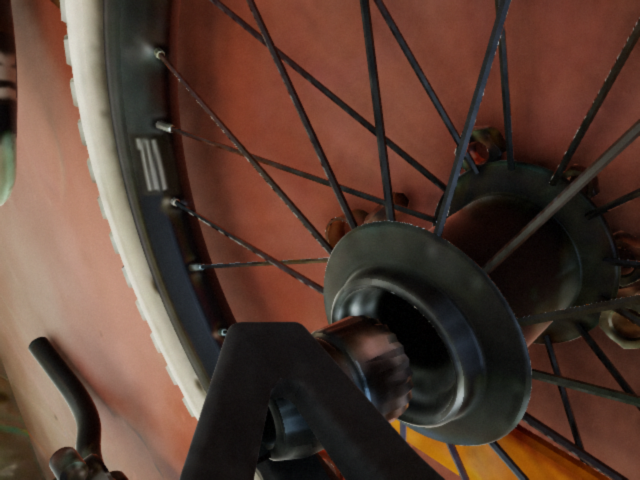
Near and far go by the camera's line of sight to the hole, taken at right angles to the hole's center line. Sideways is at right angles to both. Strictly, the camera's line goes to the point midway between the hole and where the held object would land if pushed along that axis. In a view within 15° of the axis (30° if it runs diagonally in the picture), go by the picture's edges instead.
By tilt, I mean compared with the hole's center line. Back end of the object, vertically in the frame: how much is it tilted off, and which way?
12°, up

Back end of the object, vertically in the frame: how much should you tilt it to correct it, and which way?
12°, down

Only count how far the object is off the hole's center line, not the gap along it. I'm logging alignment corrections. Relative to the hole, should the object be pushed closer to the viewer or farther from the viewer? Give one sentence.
It should be pushed farther from the viewer.
